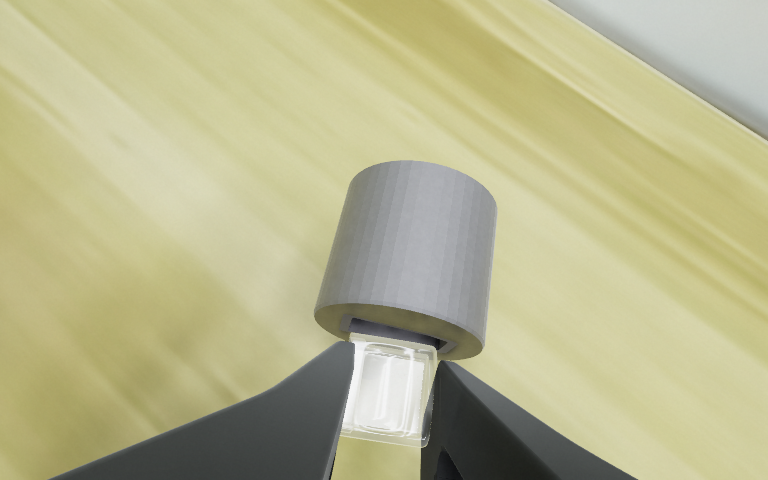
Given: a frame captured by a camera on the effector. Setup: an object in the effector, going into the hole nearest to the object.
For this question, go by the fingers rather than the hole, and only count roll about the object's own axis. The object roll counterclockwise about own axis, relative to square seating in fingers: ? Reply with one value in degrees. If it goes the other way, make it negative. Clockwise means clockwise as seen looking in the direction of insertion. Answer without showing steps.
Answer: +6
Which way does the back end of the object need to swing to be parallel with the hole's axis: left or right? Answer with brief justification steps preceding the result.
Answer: Leading end at (393, 341)
10 mm back along its center line: (385, 399)
If it were straight, that would be at (382, 398)
The difference has a component of 3.1 px right
At about 5.84 px/mm, that's 3.1 / 5.84 = 0.5 mm
Its back end leans asin(0.5 / 10) = 3° that way, so its leading end points left
Answer: Left
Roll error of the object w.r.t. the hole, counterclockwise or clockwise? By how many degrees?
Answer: 7° counterclockwise
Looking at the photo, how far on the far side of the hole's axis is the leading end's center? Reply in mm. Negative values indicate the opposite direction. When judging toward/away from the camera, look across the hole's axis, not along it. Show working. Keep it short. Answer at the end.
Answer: Leading end at (393, 341), hole at (396, 335)
Gap along the axis ≈ 1.7 mm
Pushed straight in, it lands at (395, 332)
Its miss has a component of 2.3 px to the near side
Scale that way ≈ 1.48 px/mm
Offset = 2.3 / 1.48 = 1.6 mm
Answer: -1.6
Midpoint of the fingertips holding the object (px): (389, 383)
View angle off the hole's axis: 75°
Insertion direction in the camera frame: [0.19, -0.87, 0.45]
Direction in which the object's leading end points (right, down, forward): [0.14, -0.89, 0.43]
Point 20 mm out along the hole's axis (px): (374, 452)
